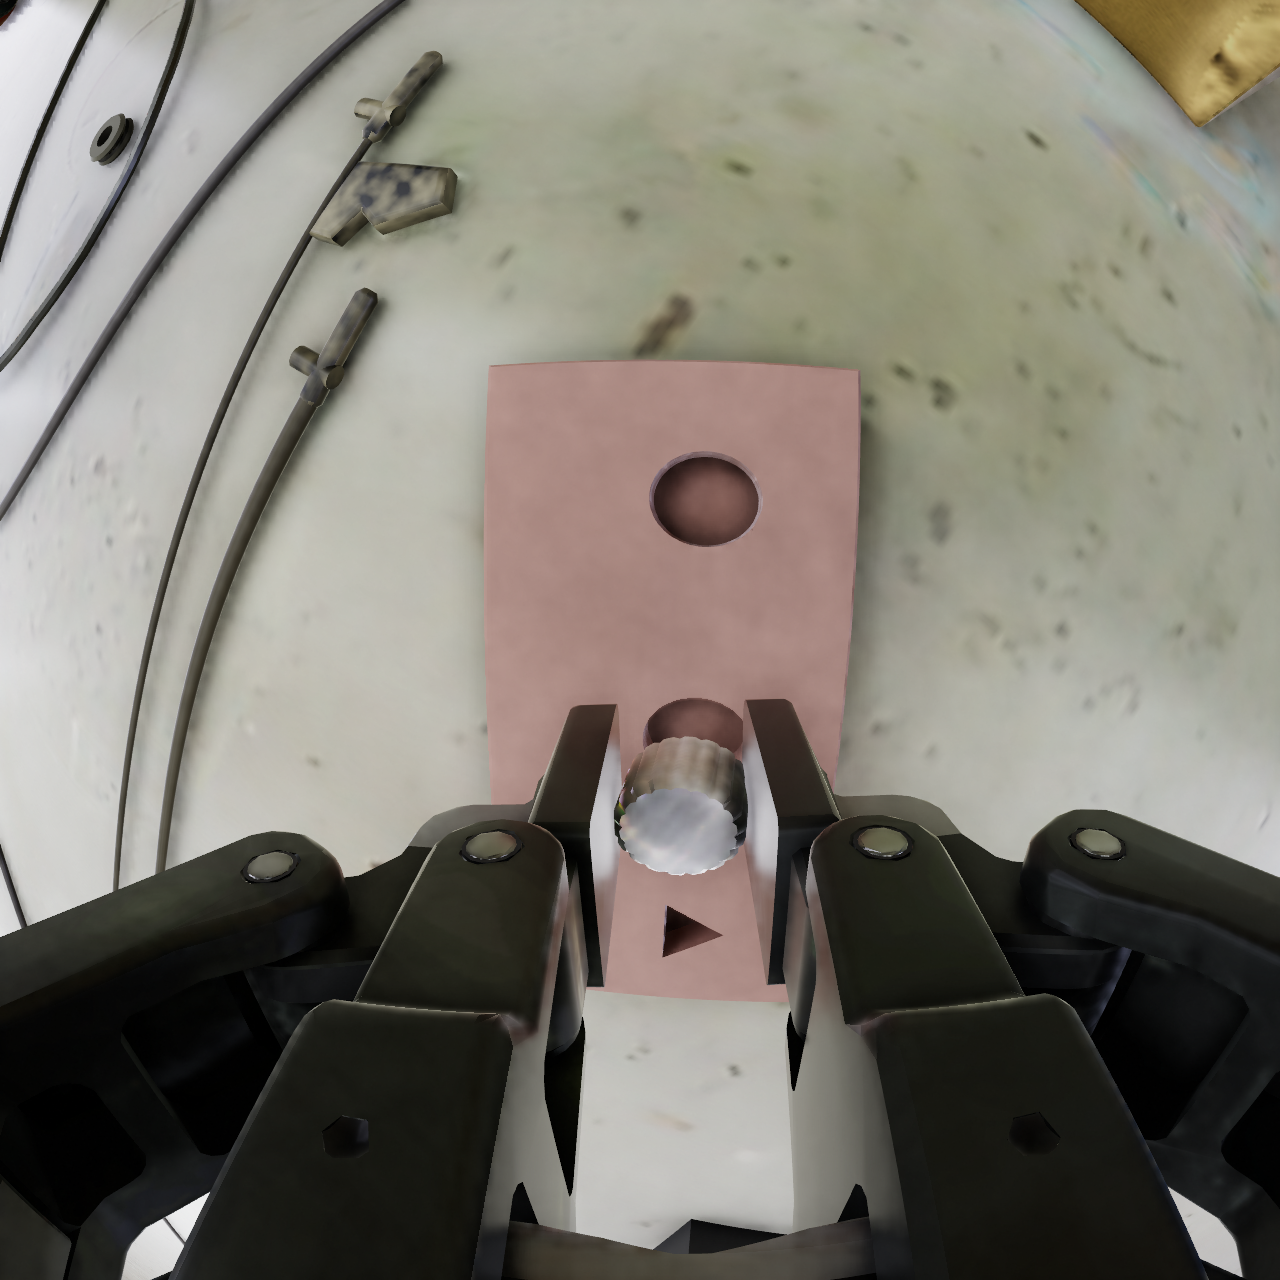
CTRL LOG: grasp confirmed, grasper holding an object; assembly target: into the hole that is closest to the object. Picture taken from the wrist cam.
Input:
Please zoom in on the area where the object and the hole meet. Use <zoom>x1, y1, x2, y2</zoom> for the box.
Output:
<zoom>510, 620, 790, 900</zoom>
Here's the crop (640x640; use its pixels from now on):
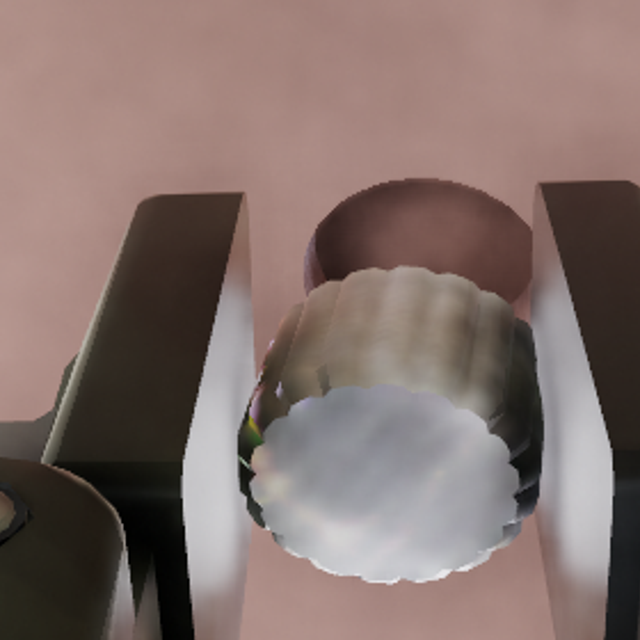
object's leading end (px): (406, 376)
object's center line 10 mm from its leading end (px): (396, 442)
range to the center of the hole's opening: 12.1 cm
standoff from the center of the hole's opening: 25 mm
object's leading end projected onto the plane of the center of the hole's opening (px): (418, 257)
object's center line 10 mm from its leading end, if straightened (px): (399, 442)

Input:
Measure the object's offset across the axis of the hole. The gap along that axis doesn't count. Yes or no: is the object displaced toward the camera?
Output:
Yes

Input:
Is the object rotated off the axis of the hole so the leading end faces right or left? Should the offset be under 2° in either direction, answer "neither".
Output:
neither

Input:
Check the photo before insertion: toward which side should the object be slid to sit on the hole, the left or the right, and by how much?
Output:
The right, 1 mm

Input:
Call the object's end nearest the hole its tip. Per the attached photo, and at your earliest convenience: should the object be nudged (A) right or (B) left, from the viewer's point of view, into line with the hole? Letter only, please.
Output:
A
